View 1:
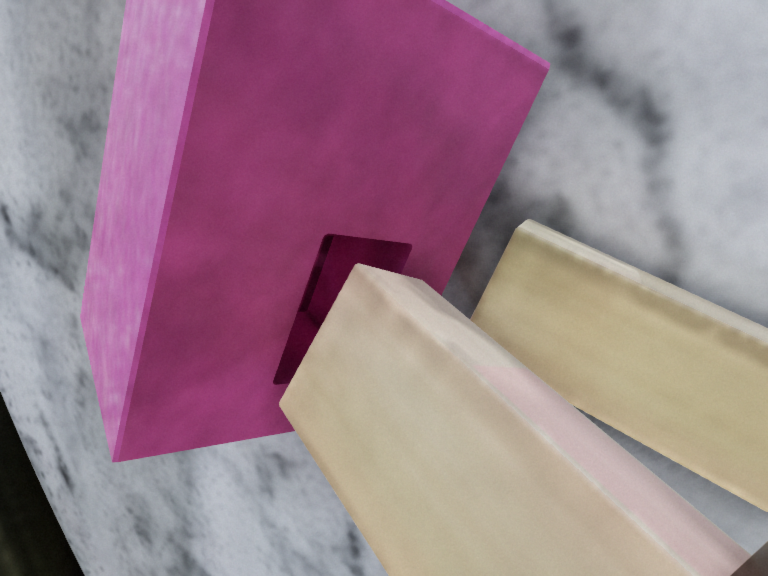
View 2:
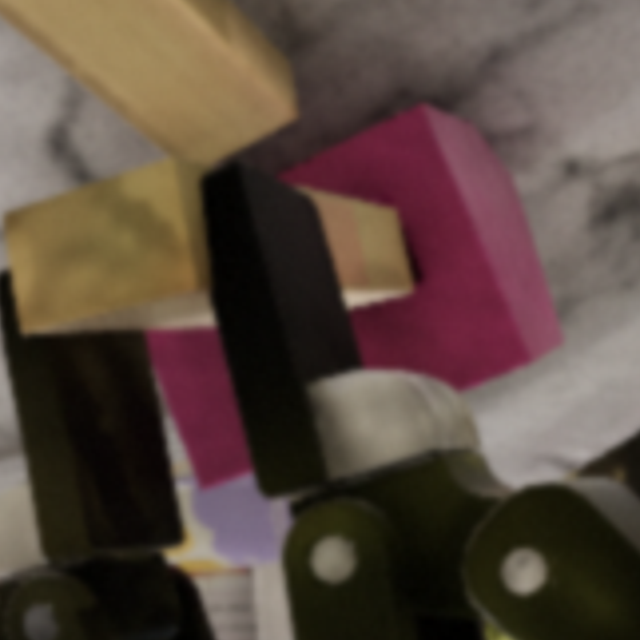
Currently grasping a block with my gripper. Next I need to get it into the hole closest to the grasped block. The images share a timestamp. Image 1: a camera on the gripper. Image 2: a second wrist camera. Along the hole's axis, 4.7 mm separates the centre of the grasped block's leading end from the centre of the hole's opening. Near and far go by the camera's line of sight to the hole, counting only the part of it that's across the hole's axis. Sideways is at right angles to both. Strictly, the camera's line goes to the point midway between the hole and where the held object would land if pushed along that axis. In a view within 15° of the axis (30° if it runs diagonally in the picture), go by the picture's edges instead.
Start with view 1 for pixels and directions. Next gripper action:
Tilt the block's tail end 3° nearer to the camera, pivoting on its leading end. Twist it 10° anticlockwise, as seen from its tail end. Move the block 2 mm to the right. Then slide it straight in.

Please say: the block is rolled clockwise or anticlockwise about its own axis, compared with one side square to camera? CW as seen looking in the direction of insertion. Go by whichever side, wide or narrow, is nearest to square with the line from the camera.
anticlockwise

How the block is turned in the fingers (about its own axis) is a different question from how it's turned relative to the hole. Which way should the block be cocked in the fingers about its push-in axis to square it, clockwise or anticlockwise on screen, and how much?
anticlockwise, 7°

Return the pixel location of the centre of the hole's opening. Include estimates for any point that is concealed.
(343, 314)

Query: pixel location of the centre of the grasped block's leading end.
(351, 339)

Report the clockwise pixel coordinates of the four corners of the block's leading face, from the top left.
(354, 260), (422, 278), (348, 402), (275, 404)

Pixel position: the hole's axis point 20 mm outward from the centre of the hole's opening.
(418, 401)

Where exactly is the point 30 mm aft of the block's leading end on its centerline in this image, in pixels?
(495, 501)

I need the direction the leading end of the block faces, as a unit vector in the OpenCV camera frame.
[-0.57, -0.53, 0.63]

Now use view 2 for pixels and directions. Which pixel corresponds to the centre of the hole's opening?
(341, 265)

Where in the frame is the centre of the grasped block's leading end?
(340, 266)

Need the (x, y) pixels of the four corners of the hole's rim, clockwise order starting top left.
(263, 252), (388, 192), (424, 279), (296, 336)

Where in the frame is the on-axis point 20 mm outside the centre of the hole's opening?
(297, 268)

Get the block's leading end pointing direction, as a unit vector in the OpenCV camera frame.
[0.42, 0.07, 0.91]

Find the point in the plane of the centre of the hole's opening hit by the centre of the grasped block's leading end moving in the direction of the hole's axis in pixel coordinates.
(350, 266)

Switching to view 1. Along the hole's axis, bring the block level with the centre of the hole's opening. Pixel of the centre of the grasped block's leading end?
(336, 321)
